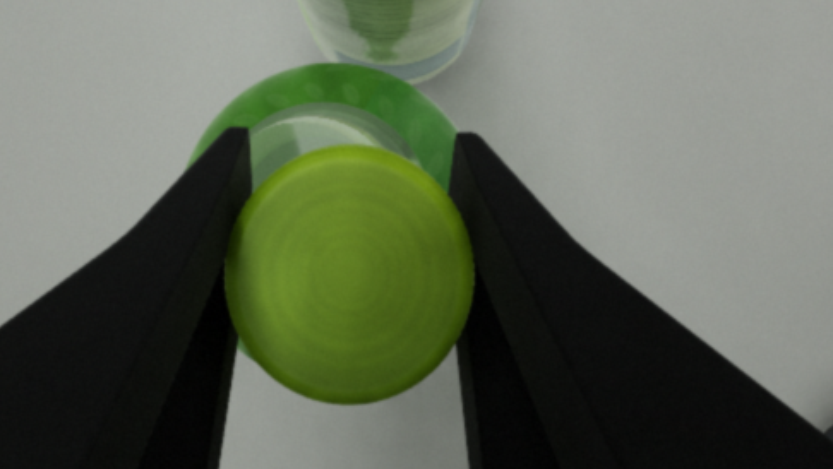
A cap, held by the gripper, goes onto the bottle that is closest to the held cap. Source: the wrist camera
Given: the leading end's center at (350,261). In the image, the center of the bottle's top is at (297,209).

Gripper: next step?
Swing the cap's tail end 4° left and 5° up in the image, pivoting on its leading end. Move the cap 9 mm left and 7 mm up in the image. Then slide it straight on.

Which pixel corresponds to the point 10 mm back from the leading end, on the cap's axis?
(349,271)

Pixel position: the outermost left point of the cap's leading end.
(233,262)

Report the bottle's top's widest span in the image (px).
181

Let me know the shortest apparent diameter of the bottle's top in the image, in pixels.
173

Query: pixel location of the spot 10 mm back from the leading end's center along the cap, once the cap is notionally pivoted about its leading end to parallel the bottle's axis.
(344,264)

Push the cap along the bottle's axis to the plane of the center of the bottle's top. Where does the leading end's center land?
(355,258)
